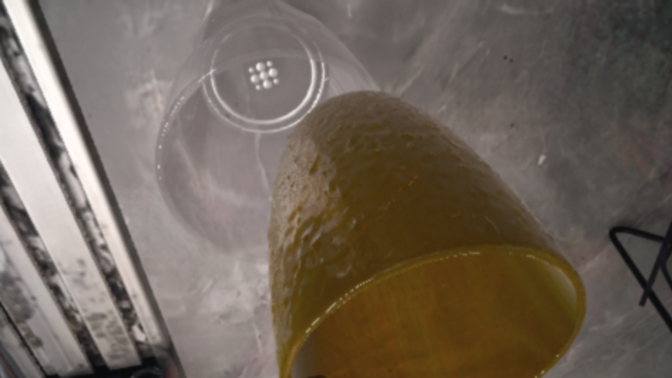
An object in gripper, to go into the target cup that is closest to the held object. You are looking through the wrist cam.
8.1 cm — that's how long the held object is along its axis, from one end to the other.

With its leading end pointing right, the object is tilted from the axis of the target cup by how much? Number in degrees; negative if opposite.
-1
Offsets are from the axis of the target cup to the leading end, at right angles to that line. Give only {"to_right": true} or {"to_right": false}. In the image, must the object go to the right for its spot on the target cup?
{"to_right": false}
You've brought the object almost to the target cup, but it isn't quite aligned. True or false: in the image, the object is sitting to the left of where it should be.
False
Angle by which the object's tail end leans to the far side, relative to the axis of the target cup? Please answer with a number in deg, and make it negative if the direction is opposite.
6
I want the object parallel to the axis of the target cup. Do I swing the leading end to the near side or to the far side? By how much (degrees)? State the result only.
far side, 6°
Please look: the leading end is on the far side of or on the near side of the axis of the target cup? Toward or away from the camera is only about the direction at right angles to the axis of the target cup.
near side
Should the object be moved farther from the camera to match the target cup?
Yes
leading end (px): [355, 155]
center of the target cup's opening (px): [283, 171]
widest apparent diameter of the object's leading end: 150 px
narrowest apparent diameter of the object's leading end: 118 px
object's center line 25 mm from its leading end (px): [375, 205]
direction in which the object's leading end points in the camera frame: [-0.22, -0.70, 0.68]
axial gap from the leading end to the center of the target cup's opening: 6.9 mm
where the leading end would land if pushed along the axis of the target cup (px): [351, 145]
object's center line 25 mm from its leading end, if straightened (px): [372, 198]
